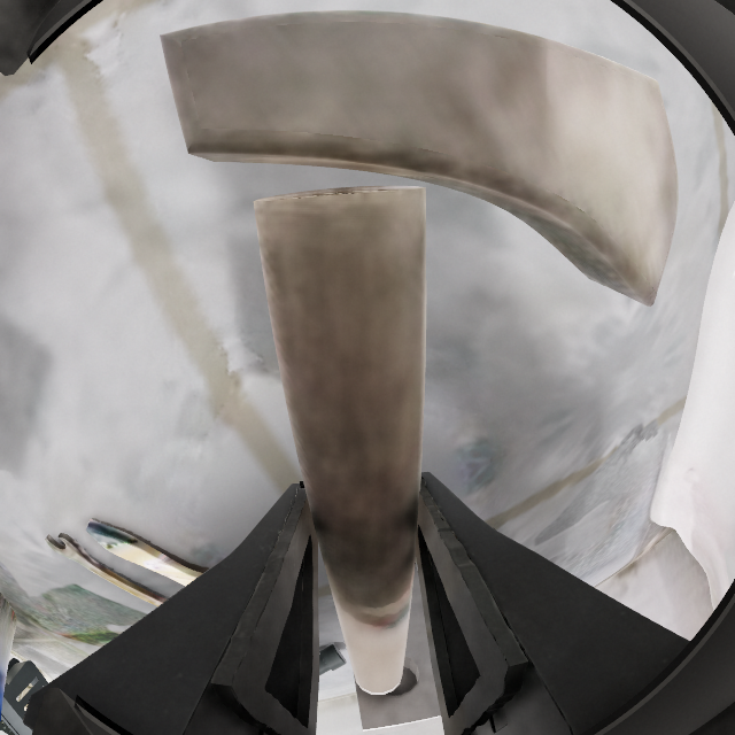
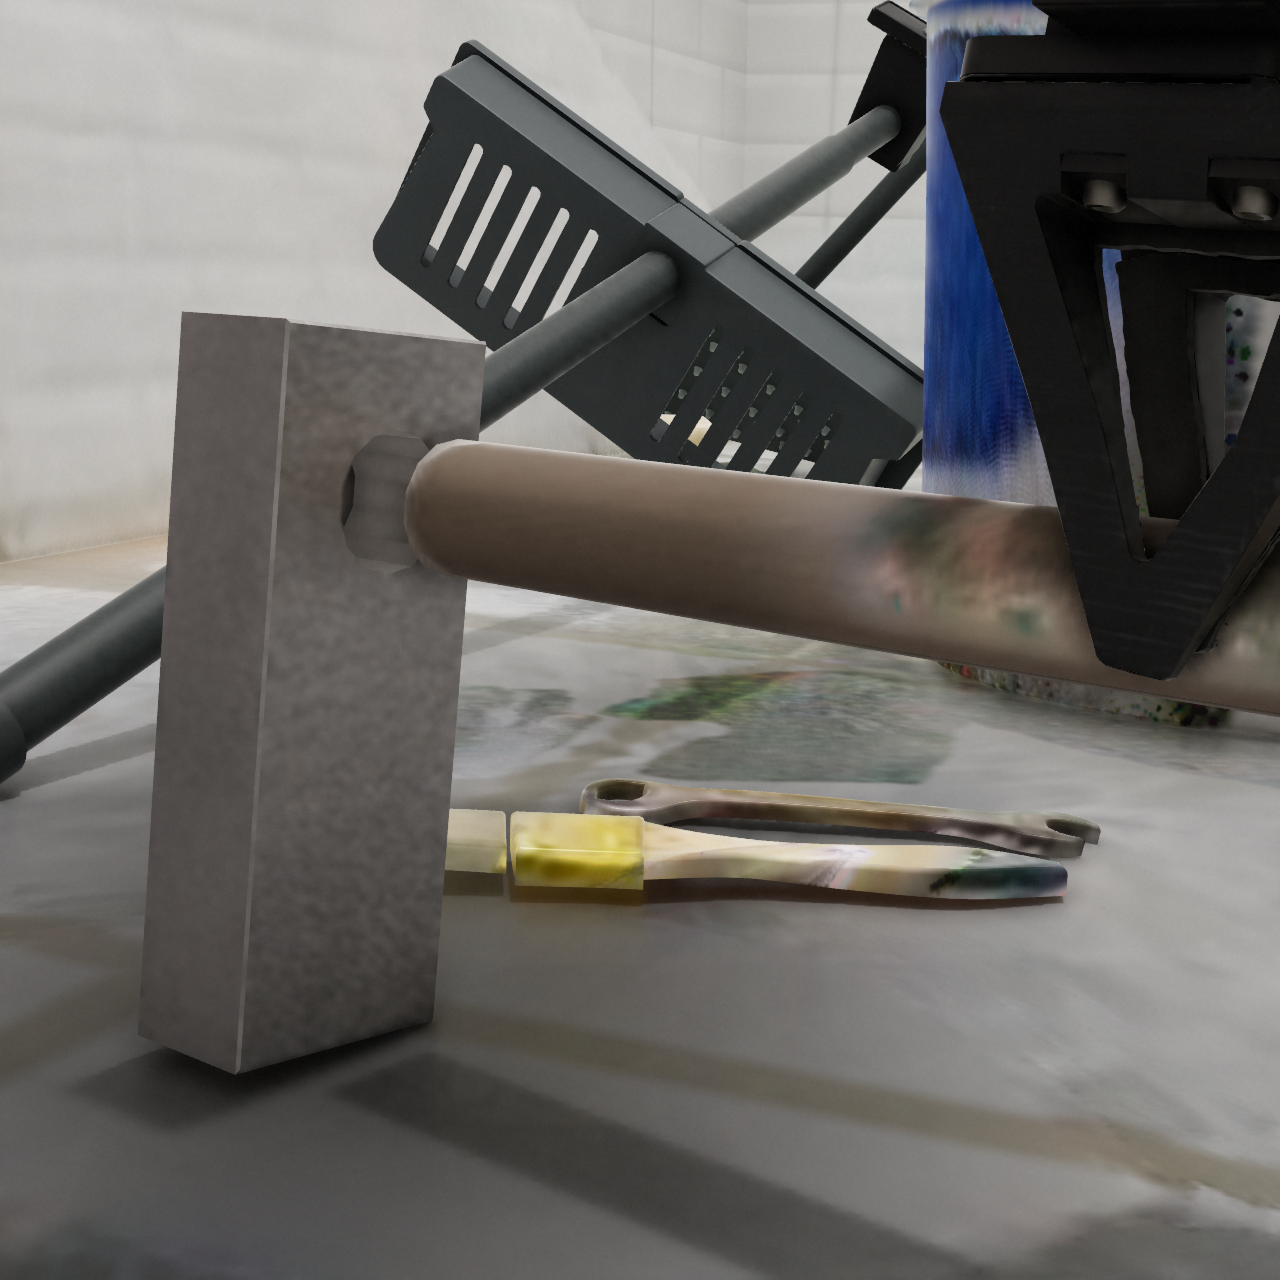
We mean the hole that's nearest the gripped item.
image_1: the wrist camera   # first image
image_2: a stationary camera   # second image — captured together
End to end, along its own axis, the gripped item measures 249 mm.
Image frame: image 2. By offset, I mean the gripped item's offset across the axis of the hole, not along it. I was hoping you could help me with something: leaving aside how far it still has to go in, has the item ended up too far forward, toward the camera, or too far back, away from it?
back
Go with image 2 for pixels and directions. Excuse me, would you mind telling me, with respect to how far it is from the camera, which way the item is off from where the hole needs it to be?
Too far from the camera
